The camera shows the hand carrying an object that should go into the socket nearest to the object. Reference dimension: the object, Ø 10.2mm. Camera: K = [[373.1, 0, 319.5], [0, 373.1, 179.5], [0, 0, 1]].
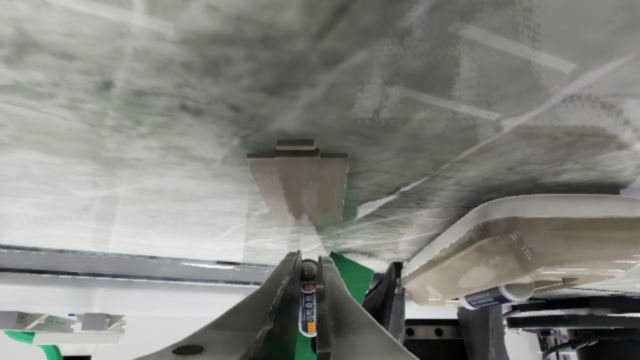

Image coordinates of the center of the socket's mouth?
(323, 343)
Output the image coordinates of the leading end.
(310, 326)
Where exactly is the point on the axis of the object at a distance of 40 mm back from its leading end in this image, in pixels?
(307, 273)
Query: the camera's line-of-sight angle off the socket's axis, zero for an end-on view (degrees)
1 degree
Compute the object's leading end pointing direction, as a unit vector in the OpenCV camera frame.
[0.01, 0.75, 0.66]
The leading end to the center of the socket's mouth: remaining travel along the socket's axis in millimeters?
Can't tell exactly when looking along the axis: about 0 to 15 mm. A look from the side would settle it.
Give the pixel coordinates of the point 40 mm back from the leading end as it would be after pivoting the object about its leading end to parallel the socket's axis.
(309, 323)
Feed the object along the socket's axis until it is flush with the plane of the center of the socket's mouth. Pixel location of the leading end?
(310, 326)
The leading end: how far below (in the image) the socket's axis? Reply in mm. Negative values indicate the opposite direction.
-7
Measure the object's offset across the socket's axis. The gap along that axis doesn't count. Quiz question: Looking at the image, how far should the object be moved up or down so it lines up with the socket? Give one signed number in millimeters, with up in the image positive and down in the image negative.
-7 mm
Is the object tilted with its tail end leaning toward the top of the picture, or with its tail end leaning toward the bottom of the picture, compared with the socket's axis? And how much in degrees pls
Up, 26 degrees
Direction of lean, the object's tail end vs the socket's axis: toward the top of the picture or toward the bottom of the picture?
Up
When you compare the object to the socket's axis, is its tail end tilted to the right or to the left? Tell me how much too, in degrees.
Left, 1 degree
